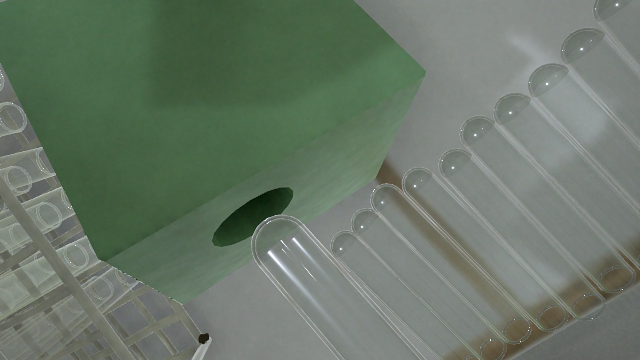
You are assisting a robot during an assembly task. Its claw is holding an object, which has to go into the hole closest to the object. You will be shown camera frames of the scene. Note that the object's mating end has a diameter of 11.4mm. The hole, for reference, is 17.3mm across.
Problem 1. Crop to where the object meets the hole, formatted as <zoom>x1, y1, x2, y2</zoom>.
<zoom>140, 100, 400, 360</zoom>
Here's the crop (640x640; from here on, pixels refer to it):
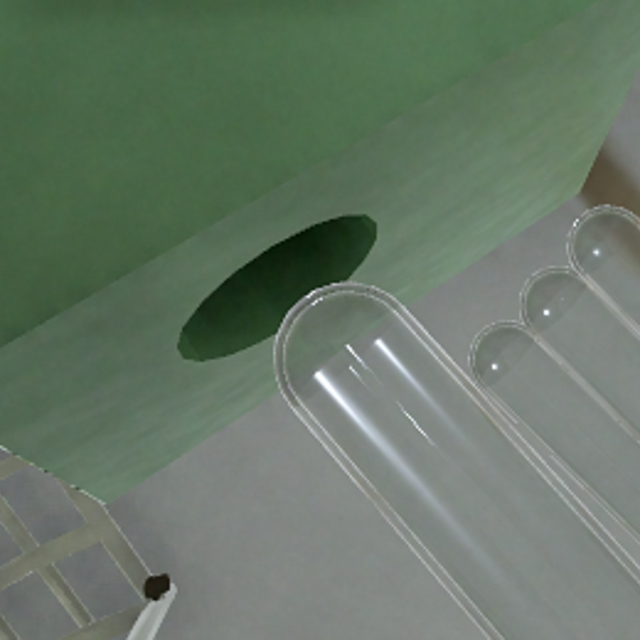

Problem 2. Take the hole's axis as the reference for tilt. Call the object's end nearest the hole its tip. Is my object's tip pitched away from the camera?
No.

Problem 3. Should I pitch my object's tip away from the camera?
Yes.

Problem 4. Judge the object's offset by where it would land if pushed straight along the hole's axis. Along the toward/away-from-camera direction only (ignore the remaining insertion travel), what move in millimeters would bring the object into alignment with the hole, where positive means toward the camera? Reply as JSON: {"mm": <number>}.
{"mm": 2.5}

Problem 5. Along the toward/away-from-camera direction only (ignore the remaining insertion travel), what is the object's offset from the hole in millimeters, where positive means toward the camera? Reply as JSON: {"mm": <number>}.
{"mm": -2.5}

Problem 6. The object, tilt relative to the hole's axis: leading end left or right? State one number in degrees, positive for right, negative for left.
-7

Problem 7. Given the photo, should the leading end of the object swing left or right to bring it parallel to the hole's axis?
right
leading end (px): (300,301)
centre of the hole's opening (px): (282,290)
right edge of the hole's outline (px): (377,225)
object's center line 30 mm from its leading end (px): (570,608)
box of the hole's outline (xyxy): [178, 215, 376, 361]
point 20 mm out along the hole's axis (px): (437,516)

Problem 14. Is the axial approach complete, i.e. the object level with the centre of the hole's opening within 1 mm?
yes
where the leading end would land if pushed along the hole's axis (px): (294,294)
